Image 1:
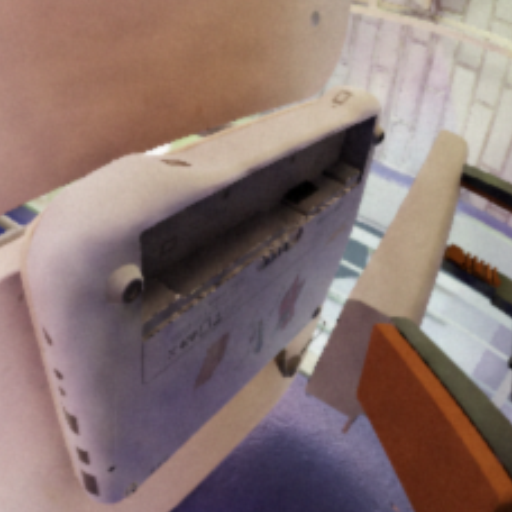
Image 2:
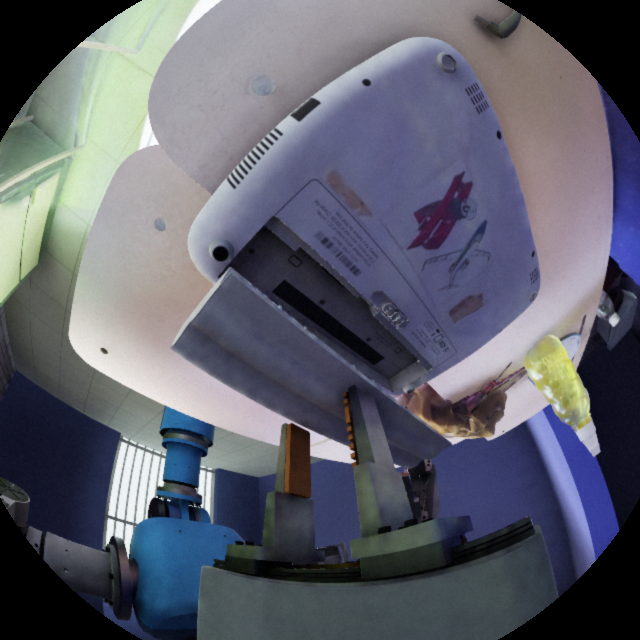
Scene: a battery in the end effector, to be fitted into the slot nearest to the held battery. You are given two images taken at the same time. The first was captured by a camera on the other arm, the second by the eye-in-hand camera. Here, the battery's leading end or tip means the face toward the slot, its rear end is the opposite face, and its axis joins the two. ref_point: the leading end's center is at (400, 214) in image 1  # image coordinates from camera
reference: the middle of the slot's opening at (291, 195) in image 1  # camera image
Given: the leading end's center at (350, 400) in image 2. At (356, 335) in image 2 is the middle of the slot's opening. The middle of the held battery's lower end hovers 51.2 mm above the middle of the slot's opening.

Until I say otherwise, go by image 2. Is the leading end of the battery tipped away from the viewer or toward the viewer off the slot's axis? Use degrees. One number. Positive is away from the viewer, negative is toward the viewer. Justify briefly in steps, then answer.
Leading end at (350, 400)
10 mm back along its center line: (352, 414)
If it were straight, that would be at (353, 415)
The difference has a component of 0.9 px toward the viewer
At about 0.71 px/mm, that's 0.9 / 0.71 = 1.3 mm
Its rear end leans asin(1.3 / 10) = 7° that way, so its leading end points away from the viewer
Answer: 7

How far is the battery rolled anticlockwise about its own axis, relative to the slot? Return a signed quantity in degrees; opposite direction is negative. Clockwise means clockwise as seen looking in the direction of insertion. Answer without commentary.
-1
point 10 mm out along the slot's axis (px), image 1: (309, 204)
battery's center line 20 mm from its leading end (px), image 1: (440, 235)
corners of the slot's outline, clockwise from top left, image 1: (137, 231), (376, 113), (359, 183), (141, 343)
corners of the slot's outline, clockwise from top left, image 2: (274, 214), (434, 368), (393, 392), (217, 276)
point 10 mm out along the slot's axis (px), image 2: (359, 345)
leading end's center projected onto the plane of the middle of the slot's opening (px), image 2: (337, 339)
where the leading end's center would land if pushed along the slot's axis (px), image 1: (303, 169)

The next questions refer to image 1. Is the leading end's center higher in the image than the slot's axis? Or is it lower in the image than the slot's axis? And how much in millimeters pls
higher, 14.3 mm

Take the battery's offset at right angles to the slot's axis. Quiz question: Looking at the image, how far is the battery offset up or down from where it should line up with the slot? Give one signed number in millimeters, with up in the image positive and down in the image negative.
+14.3 mm
